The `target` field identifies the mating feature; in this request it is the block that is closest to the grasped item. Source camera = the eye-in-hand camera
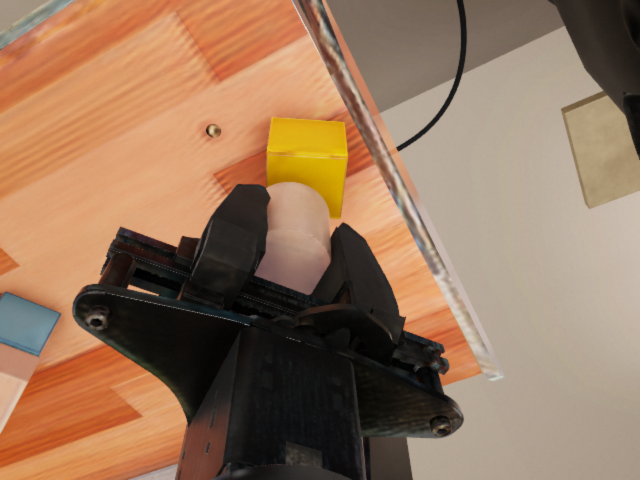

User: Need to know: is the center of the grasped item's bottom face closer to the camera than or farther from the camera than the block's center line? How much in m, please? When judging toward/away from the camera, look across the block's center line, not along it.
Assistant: Farther, 0.0079 m

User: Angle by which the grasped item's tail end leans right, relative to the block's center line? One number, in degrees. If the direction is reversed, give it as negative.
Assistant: 0

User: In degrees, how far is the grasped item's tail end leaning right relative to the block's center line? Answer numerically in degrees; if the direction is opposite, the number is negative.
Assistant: 0

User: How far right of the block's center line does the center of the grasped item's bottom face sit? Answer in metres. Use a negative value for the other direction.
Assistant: -0.0051

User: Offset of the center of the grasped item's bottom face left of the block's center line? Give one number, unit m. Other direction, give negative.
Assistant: 0.0051

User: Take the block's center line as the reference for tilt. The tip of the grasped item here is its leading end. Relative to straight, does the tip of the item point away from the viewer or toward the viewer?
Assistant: away

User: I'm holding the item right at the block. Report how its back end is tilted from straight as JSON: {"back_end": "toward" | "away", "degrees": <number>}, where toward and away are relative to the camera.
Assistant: {"back_end": "toward", "degrees": 2}
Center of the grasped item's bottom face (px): (289, 216)
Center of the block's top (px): (305, 187)
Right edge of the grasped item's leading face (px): (329, 218)
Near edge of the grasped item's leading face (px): (291, 181)
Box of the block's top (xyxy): [264, 151, 348, 220]
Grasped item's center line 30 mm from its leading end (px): (286, 265)
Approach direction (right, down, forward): [0.00, -0.59, 0.81]
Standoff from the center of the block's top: 0.0078 m
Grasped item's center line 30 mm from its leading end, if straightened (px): (286, 267)
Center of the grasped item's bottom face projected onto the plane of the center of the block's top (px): (290, 204)
